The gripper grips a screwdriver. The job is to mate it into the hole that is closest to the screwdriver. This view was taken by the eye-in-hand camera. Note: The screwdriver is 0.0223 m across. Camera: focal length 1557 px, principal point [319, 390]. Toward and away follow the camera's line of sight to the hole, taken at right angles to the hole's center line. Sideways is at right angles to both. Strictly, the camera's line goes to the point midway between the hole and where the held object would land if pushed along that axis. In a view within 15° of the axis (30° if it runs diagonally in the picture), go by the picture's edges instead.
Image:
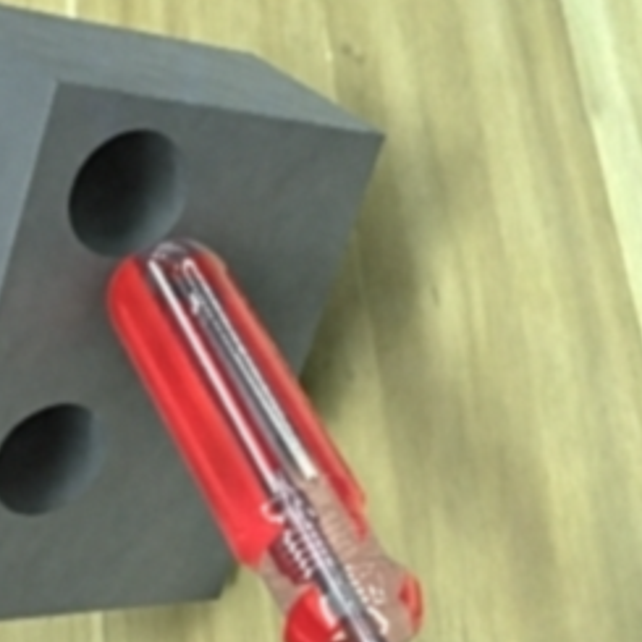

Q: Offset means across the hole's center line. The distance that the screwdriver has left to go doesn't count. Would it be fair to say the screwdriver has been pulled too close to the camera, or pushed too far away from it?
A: pushed
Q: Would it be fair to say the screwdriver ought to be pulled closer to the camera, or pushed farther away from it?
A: pulled
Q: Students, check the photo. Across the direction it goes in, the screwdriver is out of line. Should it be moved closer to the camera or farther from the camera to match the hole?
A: Closer
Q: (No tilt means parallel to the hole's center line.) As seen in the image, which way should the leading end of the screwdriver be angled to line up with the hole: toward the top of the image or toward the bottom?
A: bottom
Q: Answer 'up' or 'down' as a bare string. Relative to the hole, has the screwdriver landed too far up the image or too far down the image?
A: down
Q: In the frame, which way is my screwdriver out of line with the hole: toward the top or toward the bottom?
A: bottom
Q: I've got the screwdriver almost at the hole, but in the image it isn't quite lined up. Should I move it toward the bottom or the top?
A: top
